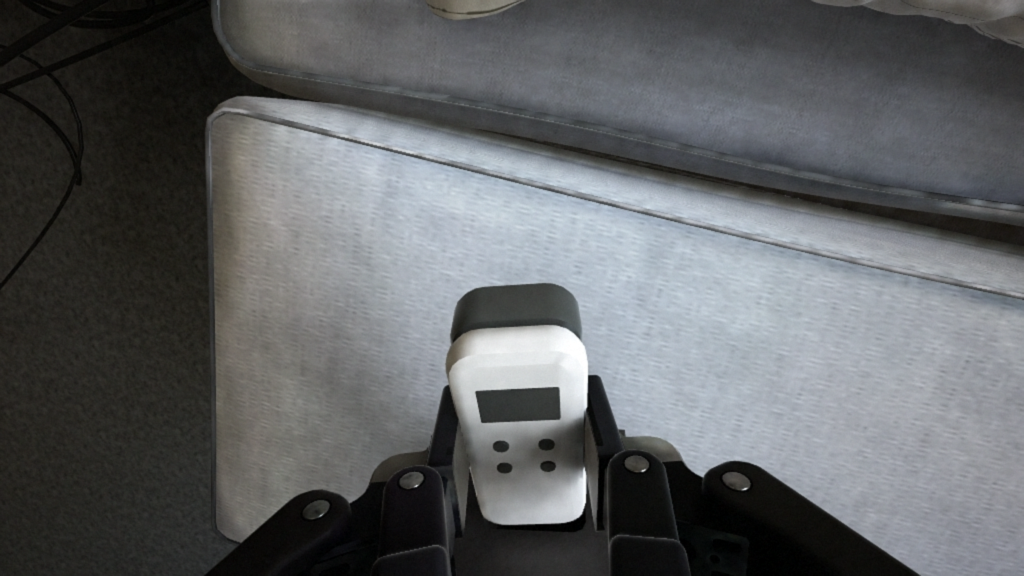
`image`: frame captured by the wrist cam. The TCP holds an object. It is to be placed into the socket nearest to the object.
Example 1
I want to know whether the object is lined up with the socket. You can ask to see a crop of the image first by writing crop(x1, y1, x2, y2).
crop(320, 96, 800, 576)
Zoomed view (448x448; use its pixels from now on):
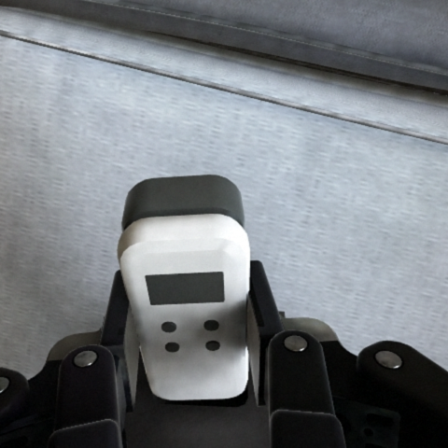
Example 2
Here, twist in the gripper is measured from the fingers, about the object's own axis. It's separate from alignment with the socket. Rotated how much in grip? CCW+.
-3°
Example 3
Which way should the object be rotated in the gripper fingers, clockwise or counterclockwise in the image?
Counterclockwise
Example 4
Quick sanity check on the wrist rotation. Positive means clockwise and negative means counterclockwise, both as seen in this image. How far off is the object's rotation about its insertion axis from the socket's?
-4°
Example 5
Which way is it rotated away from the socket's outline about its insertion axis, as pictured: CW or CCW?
CCW
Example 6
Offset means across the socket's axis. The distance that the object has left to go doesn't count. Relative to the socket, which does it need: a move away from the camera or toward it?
away
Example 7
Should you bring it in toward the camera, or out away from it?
Out away from it
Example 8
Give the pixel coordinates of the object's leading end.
[198, 367]
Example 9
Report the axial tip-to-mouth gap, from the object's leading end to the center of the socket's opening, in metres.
0.006 m
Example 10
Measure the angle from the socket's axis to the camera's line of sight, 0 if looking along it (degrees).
36°
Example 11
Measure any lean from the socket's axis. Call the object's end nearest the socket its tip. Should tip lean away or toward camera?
toward
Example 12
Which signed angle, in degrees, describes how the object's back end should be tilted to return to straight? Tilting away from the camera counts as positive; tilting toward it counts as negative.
+6°
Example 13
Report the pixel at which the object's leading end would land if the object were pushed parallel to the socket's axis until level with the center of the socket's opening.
[200, 378]
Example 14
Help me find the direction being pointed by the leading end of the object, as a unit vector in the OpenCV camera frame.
[0.09, 0.79, 0.60]
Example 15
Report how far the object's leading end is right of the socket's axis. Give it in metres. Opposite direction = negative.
-0.001
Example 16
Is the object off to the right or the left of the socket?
It's off to the left.
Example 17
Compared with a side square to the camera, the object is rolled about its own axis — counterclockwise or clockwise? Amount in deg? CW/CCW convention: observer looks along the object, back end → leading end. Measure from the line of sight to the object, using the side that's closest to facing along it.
clockwise, 5°
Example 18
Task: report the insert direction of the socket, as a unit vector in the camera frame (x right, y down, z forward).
[0.09, 0.85, 0.51]
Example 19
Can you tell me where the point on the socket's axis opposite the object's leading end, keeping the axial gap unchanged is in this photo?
[200, 360]
